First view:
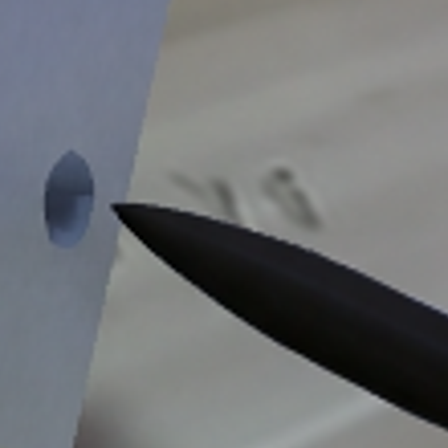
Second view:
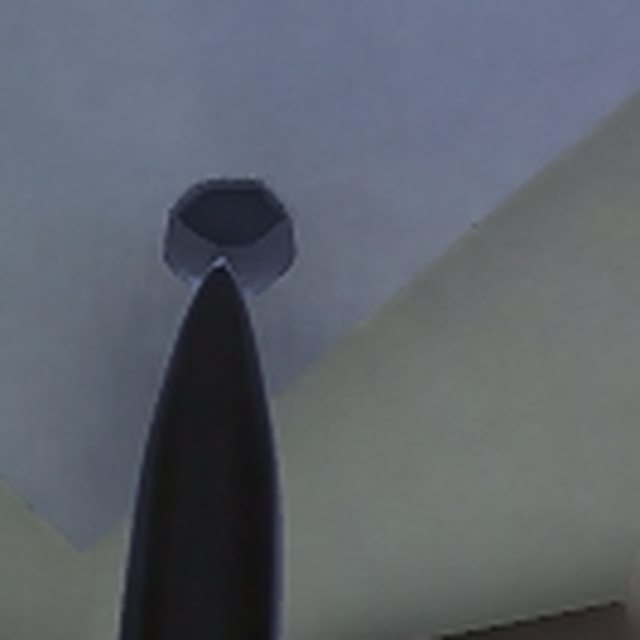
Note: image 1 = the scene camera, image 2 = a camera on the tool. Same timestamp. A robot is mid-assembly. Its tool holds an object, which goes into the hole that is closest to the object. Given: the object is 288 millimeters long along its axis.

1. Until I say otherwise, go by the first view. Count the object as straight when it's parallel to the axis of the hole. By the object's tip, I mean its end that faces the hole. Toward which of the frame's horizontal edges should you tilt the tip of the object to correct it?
Toward the bottom edge

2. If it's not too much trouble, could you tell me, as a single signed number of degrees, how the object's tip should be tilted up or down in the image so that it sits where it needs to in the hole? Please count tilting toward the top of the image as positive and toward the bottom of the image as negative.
-20.1°

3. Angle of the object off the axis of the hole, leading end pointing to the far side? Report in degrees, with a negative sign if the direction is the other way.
-12.0

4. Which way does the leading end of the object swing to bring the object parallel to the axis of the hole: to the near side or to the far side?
Far side

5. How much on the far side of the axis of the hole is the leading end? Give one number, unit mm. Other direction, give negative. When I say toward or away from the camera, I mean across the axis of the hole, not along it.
-0.5
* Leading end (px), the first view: [112, 205]
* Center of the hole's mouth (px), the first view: [69, 200]
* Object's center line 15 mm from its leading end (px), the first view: [265, 282]
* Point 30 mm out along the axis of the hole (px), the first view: [390, 232]
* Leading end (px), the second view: [221, 261]
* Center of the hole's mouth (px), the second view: [229, 239]
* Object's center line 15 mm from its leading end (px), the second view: [210, 443]
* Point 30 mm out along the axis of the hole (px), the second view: [223, 437]
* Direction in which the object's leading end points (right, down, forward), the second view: [0.05, -0.65, 0.76]
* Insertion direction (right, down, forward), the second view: [0.03, -0.30, 0.95]
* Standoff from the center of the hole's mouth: 4.6 mm
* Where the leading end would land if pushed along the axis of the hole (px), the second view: [222, 235]
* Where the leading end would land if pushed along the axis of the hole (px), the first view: [66, 200]
